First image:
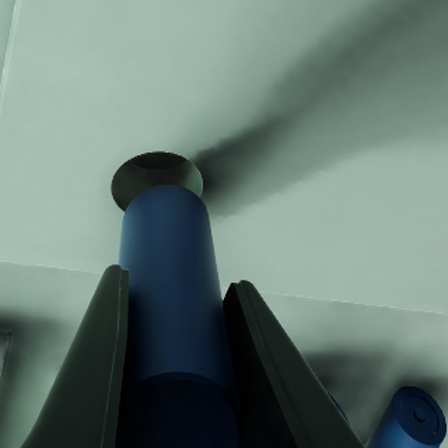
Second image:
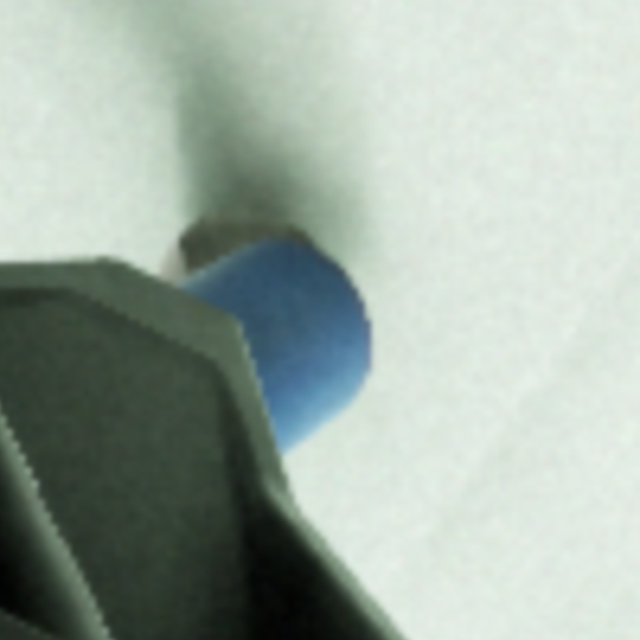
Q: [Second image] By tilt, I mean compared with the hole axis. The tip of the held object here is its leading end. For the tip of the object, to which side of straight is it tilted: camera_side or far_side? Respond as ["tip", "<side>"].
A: ["tip", "far_side"]

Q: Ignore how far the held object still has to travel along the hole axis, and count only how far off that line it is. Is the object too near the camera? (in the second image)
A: Yes

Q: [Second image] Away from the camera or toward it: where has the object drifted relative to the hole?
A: Toward it

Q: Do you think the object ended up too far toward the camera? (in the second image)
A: Yes

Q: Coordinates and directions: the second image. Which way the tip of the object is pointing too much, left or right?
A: It points too much to the right.

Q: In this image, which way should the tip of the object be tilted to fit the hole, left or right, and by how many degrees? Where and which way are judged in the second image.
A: Left, 20 degrees

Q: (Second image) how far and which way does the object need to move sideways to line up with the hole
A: 4.3 mm left

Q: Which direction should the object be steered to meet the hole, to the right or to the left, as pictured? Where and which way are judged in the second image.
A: It should be steered to the left.

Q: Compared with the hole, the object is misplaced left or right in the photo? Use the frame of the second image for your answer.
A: Right
